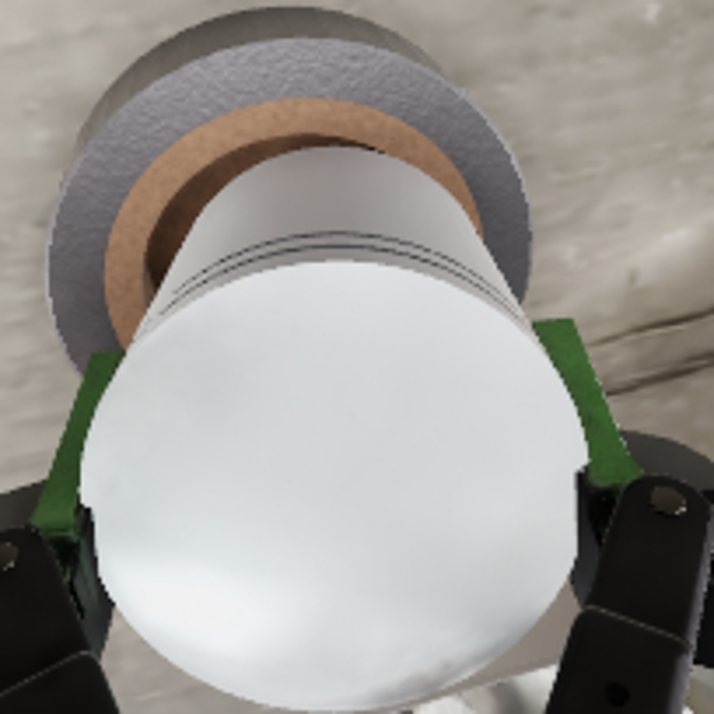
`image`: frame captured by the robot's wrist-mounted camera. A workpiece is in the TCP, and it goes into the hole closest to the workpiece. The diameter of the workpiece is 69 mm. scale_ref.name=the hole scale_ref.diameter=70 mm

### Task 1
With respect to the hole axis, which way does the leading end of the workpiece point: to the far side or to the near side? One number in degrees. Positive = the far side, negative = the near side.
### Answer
11.8
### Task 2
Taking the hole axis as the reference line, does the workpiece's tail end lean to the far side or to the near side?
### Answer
Near side
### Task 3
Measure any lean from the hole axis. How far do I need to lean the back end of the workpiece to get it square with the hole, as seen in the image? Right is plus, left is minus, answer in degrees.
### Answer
5.9°
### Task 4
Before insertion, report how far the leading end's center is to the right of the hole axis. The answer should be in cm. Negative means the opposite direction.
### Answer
0.57
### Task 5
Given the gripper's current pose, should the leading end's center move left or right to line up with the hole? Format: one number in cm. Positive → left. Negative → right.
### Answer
0.57
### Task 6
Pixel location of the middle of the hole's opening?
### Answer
(301,279)
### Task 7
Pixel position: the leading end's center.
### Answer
(333,302)
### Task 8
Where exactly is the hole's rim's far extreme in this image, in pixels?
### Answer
(333,398)
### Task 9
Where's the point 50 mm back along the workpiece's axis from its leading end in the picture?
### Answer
(336,416)
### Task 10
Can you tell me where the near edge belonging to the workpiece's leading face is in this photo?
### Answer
(297,150)
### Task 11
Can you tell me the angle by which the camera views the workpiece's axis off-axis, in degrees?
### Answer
21.5 degrees
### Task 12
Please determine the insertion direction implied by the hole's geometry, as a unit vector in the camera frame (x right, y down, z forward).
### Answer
[-0.18, -0.41, 0.89]
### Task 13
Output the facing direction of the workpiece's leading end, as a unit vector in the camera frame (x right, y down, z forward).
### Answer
[-0.03, -0.25, 0.97]
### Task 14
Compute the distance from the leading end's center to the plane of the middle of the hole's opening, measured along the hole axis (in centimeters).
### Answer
0.99 cm
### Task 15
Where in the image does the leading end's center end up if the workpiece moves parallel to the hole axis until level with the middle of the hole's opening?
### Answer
(327,279)
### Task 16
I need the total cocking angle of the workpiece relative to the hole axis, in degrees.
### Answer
13.1 degrees
